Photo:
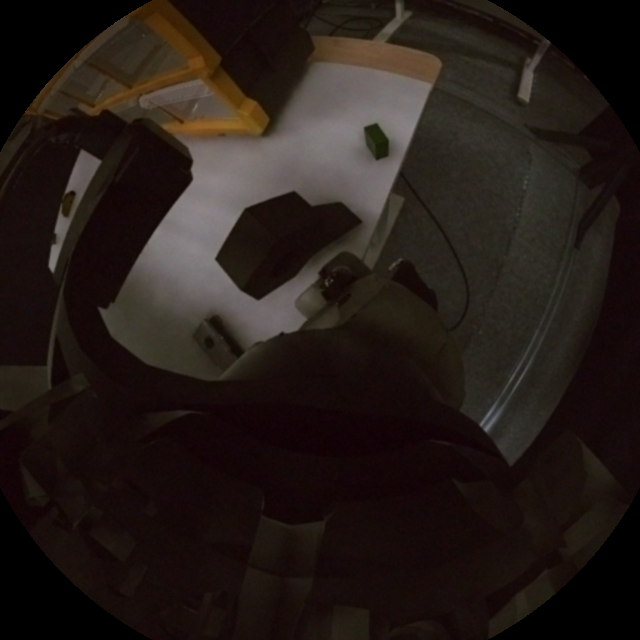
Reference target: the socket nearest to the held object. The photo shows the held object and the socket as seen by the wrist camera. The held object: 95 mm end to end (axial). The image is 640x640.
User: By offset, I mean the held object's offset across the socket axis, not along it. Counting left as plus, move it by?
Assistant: -2.5 mm
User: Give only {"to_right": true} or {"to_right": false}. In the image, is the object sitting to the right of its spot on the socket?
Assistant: {"to_right": false}
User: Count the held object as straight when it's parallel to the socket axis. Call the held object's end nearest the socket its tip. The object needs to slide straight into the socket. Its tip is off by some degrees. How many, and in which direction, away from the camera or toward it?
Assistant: 13 degrees, toward the camera.
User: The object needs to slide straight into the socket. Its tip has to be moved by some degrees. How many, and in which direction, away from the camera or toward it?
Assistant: 13 degrees, away from the camera.
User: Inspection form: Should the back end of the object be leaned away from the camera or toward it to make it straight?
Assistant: The back end should be leaned 13° toward the camera.
